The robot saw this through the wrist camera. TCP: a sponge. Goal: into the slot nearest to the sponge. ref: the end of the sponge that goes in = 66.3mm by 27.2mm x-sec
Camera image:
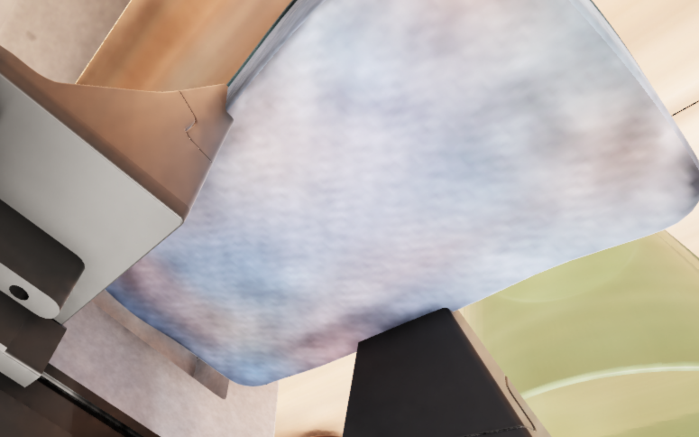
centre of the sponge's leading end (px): (172,303)
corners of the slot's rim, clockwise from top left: (92,218), (236,337), (225,403), (61,278)
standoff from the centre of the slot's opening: 10.0 mm
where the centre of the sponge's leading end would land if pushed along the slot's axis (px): (151,315)

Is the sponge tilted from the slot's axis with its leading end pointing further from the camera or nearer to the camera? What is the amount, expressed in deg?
6° further

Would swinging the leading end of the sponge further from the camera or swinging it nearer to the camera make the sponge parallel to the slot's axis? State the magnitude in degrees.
6° nearer

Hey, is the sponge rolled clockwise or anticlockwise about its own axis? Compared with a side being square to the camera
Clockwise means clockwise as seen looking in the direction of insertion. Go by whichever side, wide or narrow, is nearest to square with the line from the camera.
anticlockwise

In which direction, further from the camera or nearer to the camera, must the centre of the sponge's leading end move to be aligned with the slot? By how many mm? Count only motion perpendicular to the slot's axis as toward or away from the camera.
4.3 mm further

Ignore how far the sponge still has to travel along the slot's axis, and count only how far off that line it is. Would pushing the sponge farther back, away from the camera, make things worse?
No

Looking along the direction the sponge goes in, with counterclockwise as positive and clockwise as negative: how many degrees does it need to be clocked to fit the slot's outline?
2°
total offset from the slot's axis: 4.3 mm
